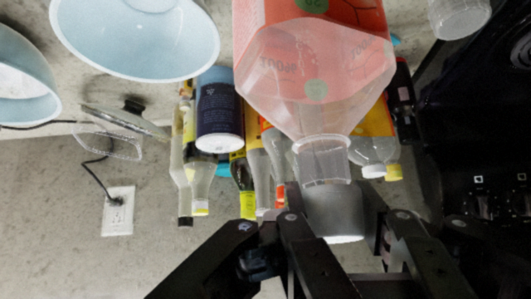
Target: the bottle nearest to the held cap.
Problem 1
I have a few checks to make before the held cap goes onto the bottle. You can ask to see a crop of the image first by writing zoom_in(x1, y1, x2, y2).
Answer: zoom_in(260, 150, 370, 260)
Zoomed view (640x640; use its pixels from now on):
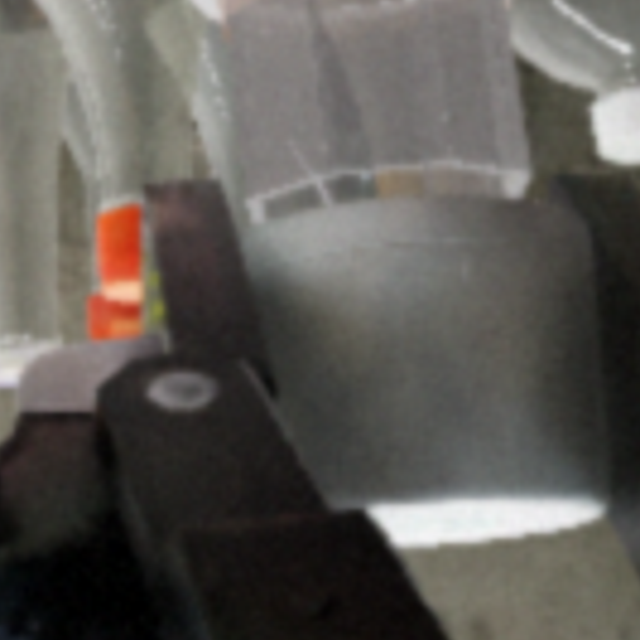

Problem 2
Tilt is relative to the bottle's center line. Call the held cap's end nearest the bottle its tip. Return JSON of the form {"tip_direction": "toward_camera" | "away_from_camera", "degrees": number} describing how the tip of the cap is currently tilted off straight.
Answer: {"tip_direction": "away_from_camera", "degrees": 4}

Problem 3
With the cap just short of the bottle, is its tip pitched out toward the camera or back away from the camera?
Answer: Back away from the camera

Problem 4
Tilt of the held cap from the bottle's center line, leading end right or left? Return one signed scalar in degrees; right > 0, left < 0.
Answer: 1

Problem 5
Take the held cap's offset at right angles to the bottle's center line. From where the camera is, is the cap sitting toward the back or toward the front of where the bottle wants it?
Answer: front
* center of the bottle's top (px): (385,199)
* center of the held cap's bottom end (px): (398,247)
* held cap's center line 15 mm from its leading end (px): (418,420)
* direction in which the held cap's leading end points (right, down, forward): [-0.03, -0.92, 0.39]
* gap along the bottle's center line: 6 mm
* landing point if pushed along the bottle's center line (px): (390,184)
